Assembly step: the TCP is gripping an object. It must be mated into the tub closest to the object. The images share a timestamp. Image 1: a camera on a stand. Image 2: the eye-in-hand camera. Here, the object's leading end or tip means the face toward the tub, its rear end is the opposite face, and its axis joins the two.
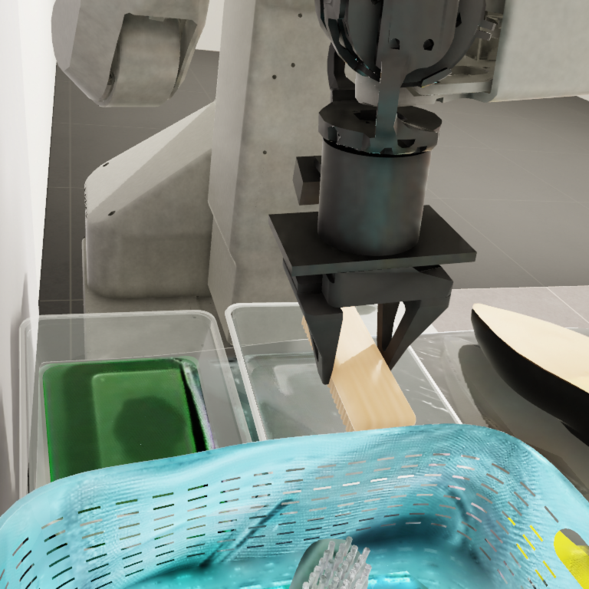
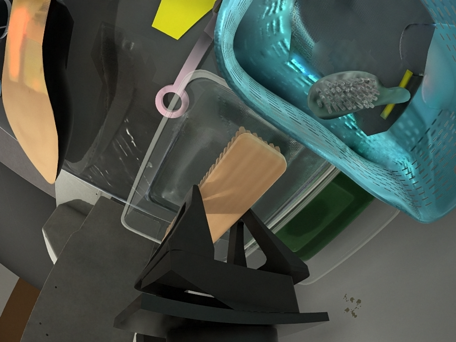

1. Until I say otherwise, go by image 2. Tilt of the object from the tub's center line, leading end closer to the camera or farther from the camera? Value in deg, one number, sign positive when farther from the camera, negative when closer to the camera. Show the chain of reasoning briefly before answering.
If it were straight, the object would be seen about 42° from end-on
It's seen about 40° from end-on
Its rear end leans 42 - 40 = 2° closer to the camera, so its leading end points farther from the camera
Answer: 2
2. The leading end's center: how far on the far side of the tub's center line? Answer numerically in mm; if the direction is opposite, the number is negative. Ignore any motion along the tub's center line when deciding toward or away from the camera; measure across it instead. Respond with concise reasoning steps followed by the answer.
Image 2: leading end at (213, 195), tub at (212, 199)
Image 1: leading end at (347, 379), tub at (341, 375)
Let g be the gap along the axis, d the offset away from image 2's camera, and s the offset to the right in image 2
s ≈ 1.0 mm
In image 2 it looks -3.4 mm out along the axis: 0.68 g + 0.74 d = -3.4
In image 1 it looks 4.8 mm across the axis (right is positive): -0.76 d - 0.65 s = 4.8
Solving: g = 2.8 mm, d = -7.2 mm
Answer: -7.2
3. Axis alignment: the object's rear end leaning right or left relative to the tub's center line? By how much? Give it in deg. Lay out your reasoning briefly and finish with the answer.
Leading end at (213, 195)
20 mm back along its center line: (211, 212)
If it were straight, that would be at (211, 212)
The difference has a component of 0.3 px left
At about 1.32 px/mm, that's 0.3 / 1.32 = 0.2 mm
Its rear end leans asin(0.2 / 20) = 1° that way, so its leading end points right
Answer: 1° left
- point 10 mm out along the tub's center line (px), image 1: (343, 363)
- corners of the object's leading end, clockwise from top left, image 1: (300, 322), (342, 322), (407, 450), (354, 453)
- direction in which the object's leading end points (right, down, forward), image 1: [-0.17, 0.85, 0.51]
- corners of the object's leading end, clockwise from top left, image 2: (242, 122), (280, 147), (195, 242), (166, 228)
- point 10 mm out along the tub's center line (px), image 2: (210, 207)
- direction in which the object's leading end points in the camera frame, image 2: [0.05, -0.55, 0.83]
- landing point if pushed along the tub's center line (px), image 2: (214, 193)
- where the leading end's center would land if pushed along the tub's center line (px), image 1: (346, 382)
